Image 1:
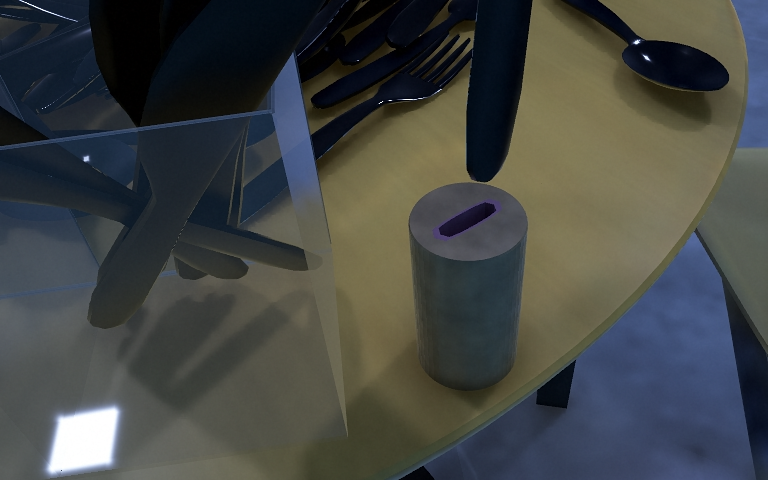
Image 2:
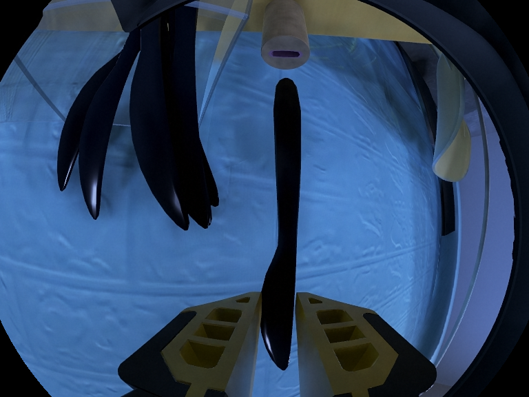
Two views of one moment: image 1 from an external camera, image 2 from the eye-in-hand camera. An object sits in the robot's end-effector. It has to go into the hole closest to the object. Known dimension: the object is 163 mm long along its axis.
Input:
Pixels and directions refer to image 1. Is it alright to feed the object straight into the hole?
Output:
Not yet. Swing the object's tail end 2° left and 3° farther from the camera, pivoting on its leading end. Shift the object 0.4 cm left and 0.4 cm farther from the camera. Then slide it straight in.
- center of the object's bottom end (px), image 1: (485, 177)
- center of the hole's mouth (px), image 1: (467, 219)
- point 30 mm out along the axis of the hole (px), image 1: (468, 110)
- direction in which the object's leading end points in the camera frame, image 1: [0.04, 0.68, 0.73]
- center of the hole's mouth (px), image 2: (285, 53)
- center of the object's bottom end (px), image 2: (286, 79)
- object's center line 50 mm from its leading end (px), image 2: (285, 167)
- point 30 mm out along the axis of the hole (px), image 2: (286, 93)
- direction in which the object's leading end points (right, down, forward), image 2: [0.04, -1.00, 0.06]
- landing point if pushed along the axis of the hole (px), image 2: (285, 60)
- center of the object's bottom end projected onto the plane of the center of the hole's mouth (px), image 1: (484, 230)
